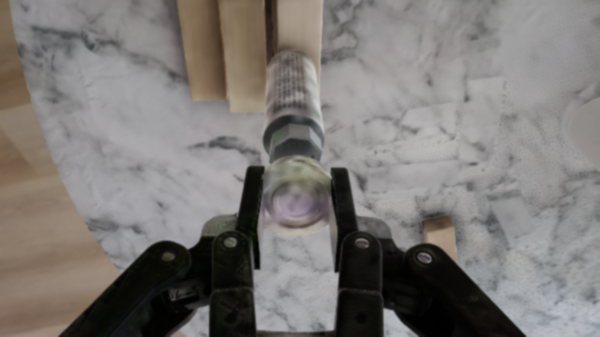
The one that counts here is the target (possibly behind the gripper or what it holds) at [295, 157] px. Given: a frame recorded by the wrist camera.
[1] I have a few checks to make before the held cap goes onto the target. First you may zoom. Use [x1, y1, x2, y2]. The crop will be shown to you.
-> [230, 100, 360, 230]
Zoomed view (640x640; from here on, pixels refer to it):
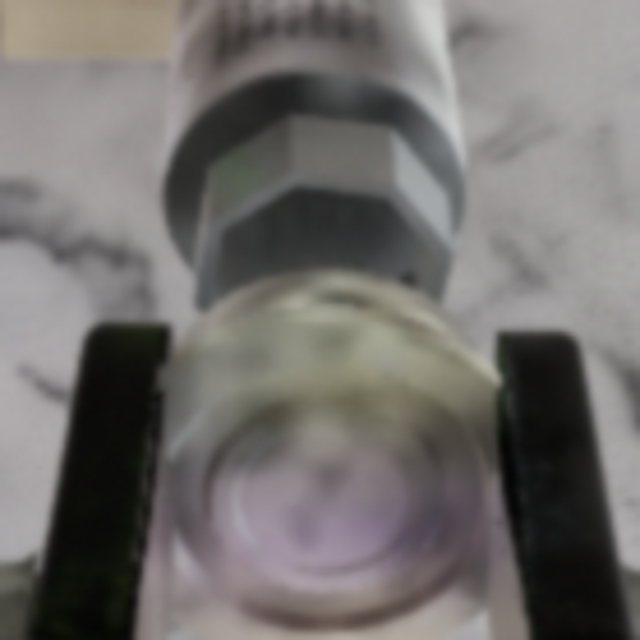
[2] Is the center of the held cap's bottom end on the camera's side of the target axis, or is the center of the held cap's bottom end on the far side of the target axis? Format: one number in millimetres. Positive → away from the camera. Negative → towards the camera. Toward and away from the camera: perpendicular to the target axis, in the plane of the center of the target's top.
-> +3
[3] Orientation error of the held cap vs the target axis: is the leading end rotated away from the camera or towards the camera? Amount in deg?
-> Away, 4°
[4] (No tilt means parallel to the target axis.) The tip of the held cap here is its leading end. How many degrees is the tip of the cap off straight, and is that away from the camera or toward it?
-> 4°, away from the camera
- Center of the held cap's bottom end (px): (325, 410)
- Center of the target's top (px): (323, 280)
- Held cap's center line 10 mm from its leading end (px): (325, 483)
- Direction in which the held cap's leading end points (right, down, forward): [-0.01, -0.56, 0.83]
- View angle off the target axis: 36°
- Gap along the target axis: 15 mm
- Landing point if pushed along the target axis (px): (321, 304)
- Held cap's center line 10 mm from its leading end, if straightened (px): (329, 489)
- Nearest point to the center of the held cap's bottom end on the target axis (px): (328, 386)
